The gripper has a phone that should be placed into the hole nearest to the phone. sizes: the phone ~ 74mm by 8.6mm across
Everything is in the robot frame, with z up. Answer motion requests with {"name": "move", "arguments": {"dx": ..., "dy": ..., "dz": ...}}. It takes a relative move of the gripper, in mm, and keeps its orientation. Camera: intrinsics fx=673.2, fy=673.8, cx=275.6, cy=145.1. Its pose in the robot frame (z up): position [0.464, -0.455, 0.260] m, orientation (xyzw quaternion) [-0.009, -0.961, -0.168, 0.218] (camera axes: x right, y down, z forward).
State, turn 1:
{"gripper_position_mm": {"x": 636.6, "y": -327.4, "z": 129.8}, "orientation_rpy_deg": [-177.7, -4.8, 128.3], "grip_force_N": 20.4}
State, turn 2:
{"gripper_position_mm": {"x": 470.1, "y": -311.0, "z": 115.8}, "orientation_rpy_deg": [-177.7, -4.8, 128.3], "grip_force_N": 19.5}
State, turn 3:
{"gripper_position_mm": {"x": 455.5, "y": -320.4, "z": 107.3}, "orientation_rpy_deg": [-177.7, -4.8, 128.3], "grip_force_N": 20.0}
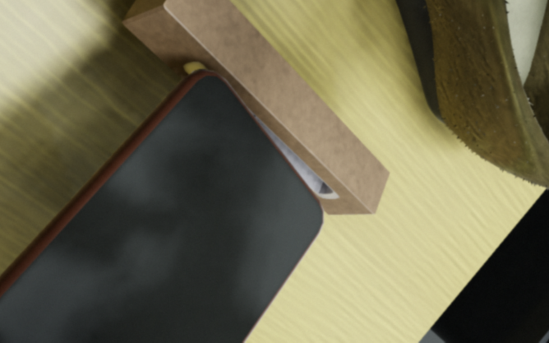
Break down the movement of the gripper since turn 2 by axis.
{"x": -14.6, "y": -9.4, "z": -8.5}

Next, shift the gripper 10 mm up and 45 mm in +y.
{"name": "move", "arguments": {"dx": 0.0, "dy": 45.0, "dz": 10.0}}
